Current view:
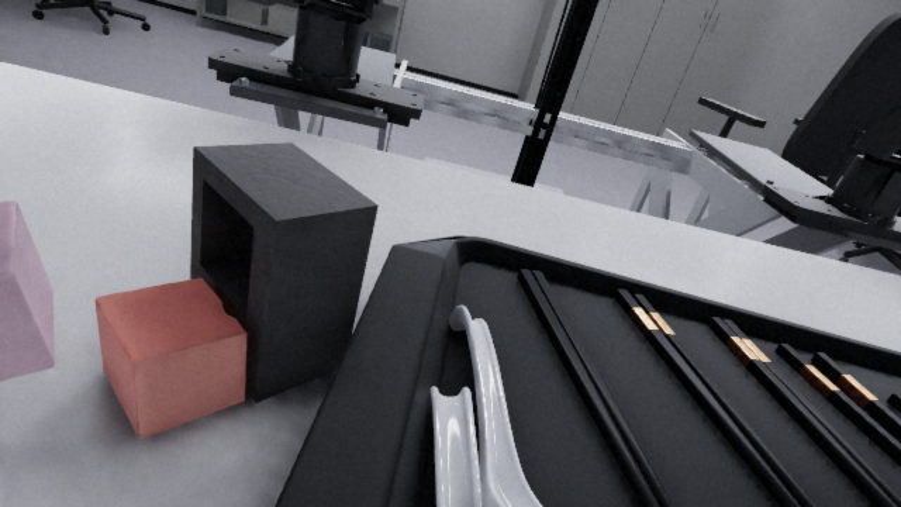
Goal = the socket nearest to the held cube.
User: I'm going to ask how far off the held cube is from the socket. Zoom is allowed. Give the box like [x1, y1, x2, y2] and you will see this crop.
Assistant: [0, 110, 350, 460]
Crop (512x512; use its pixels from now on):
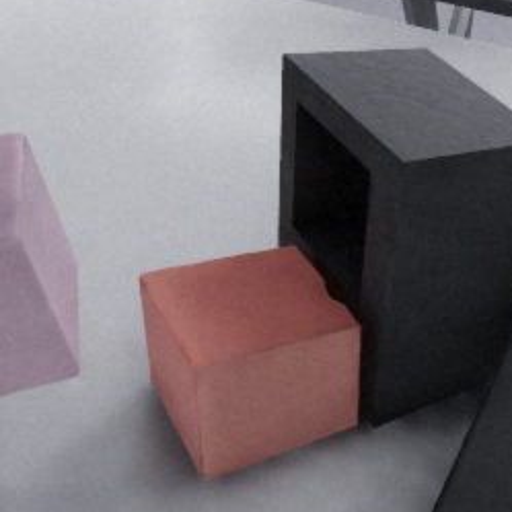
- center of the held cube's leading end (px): (53,251)
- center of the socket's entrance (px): (327,201)
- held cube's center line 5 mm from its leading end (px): (20,258)
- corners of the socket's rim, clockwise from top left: (296,99), (371,171), (359,305), (292,226)
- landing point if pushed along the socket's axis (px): (328,202)
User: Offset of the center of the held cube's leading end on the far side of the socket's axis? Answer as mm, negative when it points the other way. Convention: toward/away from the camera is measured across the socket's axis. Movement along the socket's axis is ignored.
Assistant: 0
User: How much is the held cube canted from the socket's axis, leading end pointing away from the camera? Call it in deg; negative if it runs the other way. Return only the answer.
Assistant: -16
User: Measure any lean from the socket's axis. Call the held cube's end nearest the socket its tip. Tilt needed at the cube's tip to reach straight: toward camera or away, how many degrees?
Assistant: Away, 16°
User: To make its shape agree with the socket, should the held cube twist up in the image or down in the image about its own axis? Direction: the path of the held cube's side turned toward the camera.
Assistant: up
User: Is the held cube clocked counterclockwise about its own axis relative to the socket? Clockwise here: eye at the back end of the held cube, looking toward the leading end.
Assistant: no
